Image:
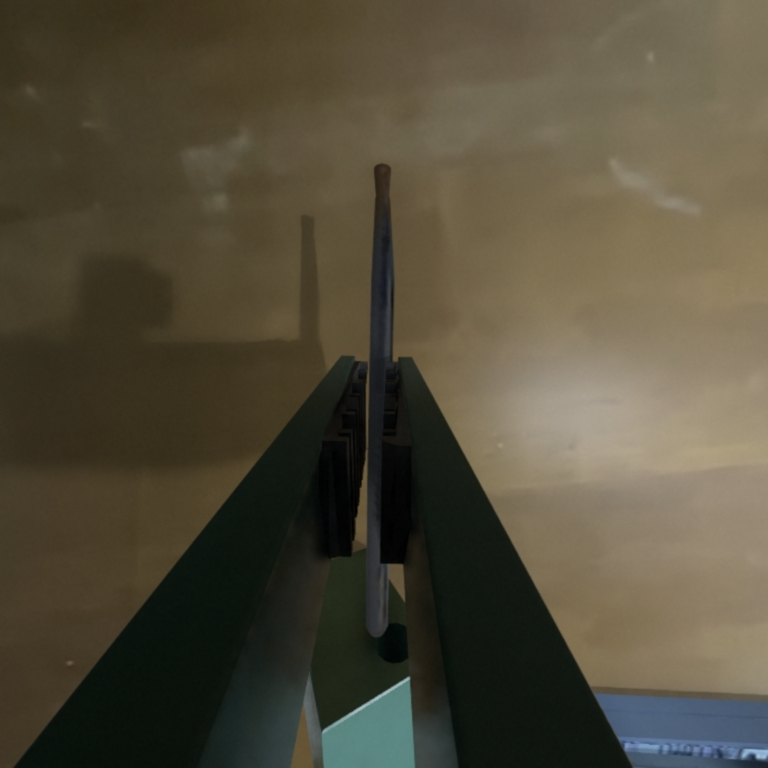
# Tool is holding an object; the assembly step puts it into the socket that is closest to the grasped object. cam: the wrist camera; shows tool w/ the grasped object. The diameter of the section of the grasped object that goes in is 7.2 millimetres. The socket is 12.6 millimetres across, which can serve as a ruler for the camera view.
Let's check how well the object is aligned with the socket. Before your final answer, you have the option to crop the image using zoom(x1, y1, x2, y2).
zoom(290, 520, 450, 680)
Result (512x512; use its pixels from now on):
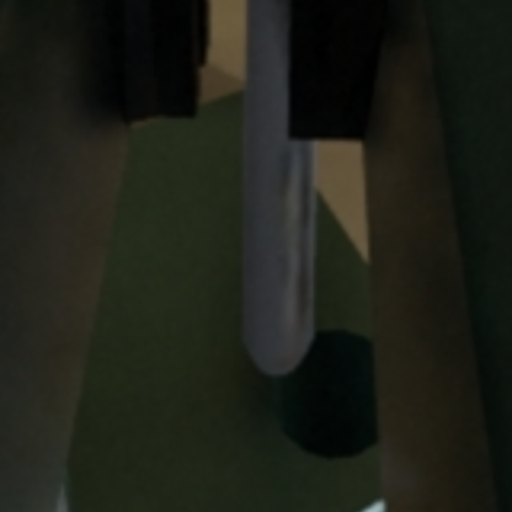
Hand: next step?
Swing the object's tail end 3.2° to the left, pivoting on its leading end. Move the object 6 mm to the right and 3 mm nearer to the camera. Then slide it straight in.
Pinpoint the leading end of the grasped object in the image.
(277, 350)
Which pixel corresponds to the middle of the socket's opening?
(335, 389)
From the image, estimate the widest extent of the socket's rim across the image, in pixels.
131 px
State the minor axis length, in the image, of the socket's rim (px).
126 px
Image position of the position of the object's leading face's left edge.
(245, 351)
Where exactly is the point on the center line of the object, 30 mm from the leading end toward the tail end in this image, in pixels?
(280, 70)
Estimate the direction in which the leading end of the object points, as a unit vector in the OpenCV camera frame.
[-0.01, 1.00, 0.07]
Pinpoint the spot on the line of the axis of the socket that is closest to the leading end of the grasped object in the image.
(334, 372)
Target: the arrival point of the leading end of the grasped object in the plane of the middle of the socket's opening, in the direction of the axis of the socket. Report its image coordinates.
(277, 367)
